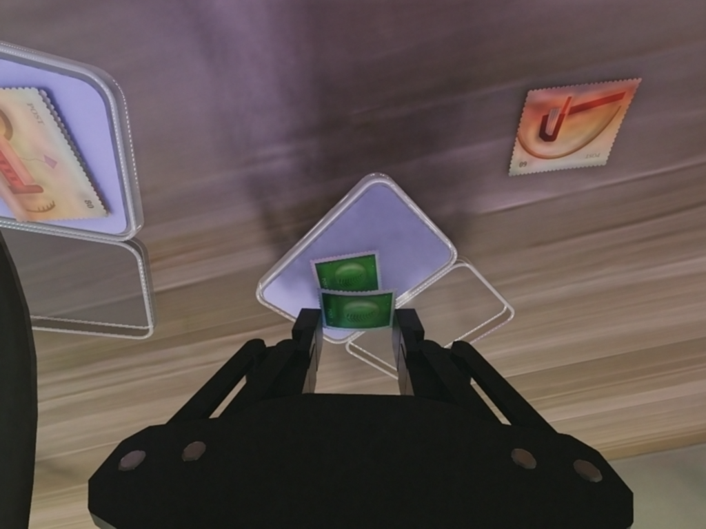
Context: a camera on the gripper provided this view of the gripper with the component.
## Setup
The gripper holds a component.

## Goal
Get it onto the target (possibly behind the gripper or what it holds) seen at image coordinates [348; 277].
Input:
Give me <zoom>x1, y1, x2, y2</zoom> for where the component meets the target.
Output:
<zoom>280, 200, 420, 340</zoom>
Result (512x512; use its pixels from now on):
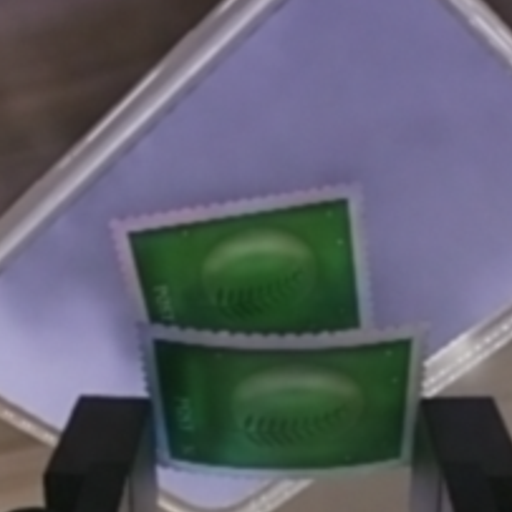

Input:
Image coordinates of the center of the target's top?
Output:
(249, 282)

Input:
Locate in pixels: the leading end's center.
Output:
(284, 396)

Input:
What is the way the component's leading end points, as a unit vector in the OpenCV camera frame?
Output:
[0.01, -0.68, 0.74]

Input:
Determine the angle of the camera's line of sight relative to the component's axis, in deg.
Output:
51

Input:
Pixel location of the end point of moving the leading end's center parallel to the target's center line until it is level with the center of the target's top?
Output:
(267, 280)

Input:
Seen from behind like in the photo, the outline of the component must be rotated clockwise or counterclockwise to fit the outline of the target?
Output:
counterclockwise

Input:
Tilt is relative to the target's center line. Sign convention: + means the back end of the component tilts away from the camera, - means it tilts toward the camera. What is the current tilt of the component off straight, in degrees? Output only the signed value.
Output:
+6

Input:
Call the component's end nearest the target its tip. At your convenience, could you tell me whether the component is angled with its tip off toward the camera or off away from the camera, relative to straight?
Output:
Toward

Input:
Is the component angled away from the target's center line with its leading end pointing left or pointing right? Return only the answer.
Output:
Right

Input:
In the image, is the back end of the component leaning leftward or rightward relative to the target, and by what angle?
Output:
Leftward, 6°
